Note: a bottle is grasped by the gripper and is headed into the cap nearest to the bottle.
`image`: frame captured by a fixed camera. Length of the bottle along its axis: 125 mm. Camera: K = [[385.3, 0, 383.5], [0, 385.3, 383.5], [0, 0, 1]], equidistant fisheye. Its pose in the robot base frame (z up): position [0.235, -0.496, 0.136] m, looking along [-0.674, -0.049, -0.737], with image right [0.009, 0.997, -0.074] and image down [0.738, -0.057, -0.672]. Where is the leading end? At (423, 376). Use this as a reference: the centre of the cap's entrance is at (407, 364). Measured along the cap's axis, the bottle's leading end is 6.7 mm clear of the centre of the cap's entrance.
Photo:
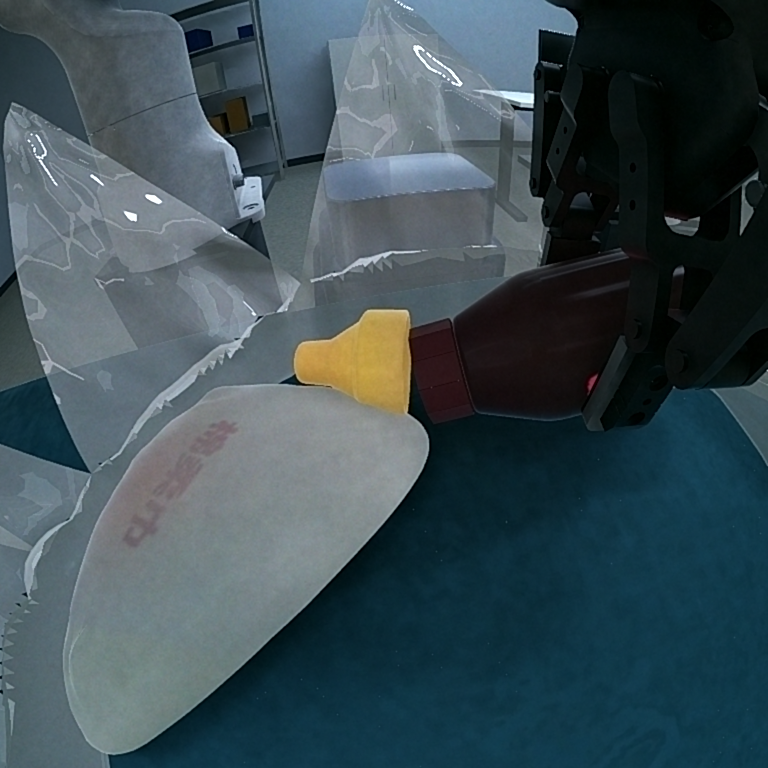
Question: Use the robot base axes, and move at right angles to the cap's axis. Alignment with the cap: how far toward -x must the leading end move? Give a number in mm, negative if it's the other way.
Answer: 8
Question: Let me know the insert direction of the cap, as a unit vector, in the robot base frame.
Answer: [-0.11, -0.99, 0.00]
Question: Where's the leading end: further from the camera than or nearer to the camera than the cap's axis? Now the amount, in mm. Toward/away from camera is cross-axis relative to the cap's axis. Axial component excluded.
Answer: Hard to tell from this view: probably between 10 mm nearer and 14 mm further. A closer look or another angle would help.
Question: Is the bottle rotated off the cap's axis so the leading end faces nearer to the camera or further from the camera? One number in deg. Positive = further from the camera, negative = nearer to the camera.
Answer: 8
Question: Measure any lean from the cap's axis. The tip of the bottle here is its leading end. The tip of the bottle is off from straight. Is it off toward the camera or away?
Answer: away
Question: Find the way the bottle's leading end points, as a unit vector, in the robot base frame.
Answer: [0.00, -0.96, -0.28]
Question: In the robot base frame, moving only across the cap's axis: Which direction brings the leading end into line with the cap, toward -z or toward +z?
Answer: -z
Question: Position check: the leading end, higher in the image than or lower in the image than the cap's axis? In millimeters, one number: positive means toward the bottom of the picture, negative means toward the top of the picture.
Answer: 4
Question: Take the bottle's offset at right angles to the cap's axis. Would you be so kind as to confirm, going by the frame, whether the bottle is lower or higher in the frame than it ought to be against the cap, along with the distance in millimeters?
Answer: Lower, 4 mm
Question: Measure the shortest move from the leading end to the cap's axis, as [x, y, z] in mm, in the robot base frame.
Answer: [-8.0, 0.9, -1.9]
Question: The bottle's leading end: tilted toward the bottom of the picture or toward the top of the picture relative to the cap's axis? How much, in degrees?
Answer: 16 deg down
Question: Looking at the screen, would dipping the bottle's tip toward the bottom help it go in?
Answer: No
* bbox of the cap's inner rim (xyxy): [403, 315, 410, 413]
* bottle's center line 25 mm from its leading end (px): (488, 359)
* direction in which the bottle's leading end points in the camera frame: [-0.93, 0.24, 0.26]
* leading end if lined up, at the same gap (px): (424, 364)
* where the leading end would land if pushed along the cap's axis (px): (406, 375)
